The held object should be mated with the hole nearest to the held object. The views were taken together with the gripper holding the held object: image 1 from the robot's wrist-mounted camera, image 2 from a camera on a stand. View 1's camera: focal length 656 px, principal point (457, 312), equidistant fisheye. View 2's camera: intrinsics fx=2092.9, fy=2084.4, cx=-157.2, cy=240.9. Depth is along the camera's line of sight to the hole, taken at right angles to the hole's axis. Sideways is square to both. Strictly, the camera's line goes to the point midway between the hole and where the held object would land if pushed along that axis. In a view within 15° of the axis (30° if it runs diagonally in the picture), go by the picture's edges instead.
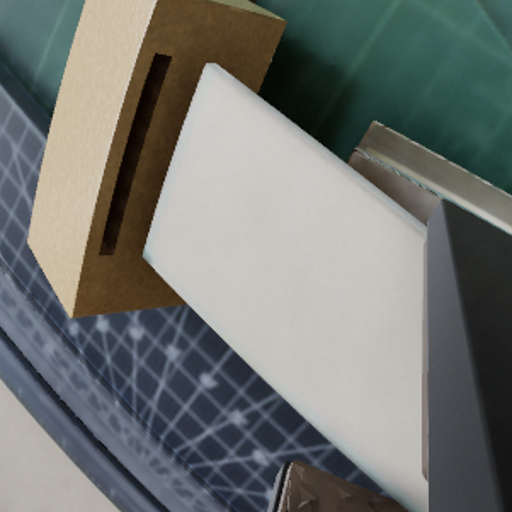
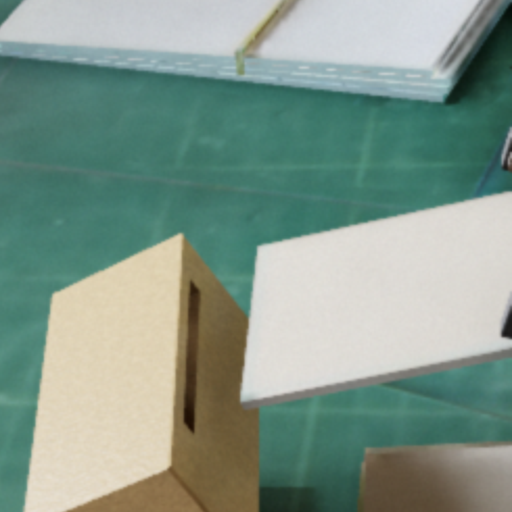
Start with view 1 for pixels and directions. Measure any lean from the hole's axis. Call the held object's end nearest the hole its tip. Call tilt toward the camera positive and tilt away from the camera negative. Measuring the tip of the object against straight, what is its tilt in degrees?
+12°
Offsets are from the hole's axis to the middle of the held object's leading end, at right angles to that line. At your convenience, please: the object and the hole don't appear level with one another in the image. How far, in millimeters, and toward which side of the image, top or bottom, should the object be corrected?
Toward the bottom, 5.2 mm
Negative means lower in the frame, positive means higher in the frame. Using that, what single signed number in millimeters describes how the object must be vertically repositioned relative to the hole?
-5.2 mm
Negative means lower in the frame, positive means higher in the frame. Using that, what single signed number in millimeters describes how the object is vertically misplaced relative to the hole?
+5.2 mm
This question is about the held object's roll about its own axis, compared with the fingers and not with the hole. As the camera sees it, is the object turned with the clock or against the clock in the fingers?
against
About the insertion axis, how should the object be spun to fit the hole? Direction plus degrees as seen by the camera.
CW 5°
